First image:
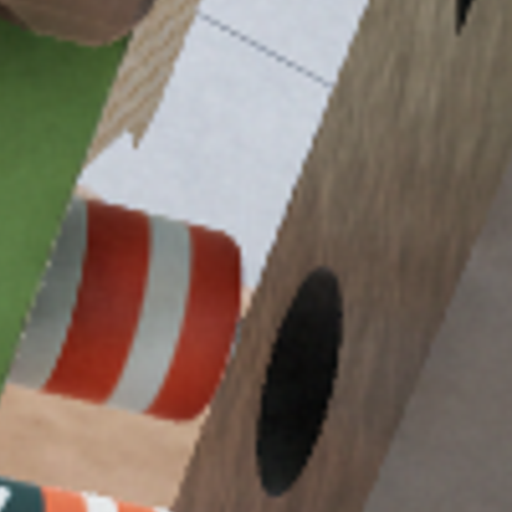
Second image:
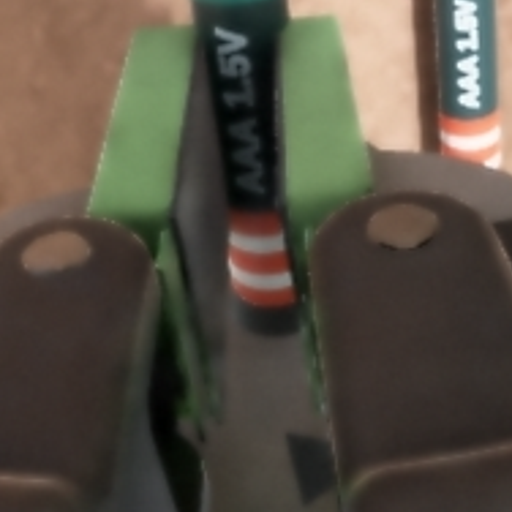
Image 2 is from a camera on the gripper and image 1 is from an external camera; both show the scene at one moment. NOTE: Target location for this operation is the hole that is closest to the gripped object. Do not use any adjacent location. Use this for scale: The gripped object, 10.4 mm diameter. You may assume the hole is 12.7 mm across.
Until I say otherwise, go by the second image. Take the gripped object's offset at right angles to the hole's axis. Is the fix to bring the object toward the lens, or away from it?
Away from the lens, 2.0 mm.

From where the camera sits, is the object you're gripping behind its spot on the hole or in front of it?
In front
